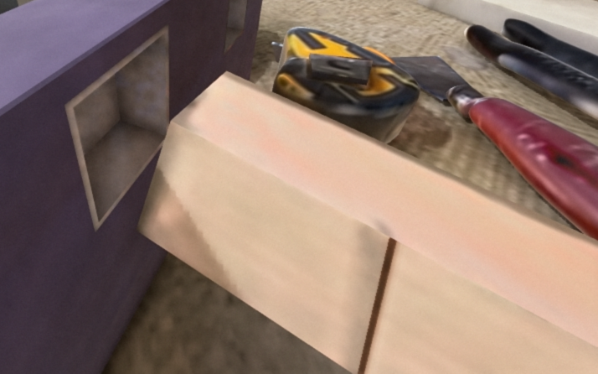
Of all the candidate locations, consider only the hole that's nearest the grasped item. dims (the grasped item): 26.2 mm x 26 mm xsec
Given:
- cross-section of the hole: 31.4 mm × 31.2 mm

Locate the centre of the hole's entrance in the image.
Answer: (132, 125)
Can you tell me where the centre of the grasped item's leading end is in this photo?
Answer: (183, 146)
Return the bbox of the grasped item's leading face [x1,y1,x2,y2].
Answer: [136, 70, 226, 230]
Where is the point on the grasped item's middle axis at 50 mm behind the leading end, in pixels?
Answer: (454, 295)
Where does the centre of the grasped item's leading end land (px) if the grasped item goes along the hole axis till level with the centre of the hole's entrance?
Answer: (128, 126)
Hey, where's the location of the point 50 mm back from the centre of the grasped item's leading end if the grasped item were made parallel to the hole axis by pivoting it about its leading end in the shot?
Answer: (491, 257)
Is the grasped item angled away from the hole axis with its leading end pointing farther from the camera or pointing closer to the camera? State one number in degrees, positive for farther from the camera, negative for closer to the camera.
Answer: -6.1
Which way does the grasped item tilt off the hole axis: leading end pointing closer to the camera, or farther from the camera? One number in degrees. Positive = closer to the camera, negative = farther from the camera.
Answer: 6.1
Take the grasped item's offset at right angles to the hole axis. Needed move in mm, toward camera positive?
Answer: -1.7 mm
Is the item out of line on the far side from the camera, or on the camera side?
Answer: On the camera side, 1.7 mm.
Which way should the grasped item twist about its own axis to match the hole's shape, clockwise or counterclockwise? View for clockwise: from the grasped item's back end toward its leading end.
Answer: Counterclockwise
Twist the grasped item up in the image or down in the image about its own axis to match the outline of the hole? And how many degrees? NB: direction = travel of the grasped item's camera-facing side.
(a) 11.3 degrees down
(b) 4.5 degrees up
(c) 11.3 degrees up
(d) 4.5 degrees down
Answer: a
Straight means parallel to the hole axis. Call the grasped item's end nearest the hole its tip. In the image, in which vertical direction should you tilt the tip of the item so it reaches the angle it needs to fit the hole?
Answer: Down
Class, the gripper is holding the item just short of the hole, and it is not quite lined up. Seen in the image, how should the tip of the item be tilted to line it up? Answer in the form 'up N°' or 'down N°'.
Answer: down 8.8°
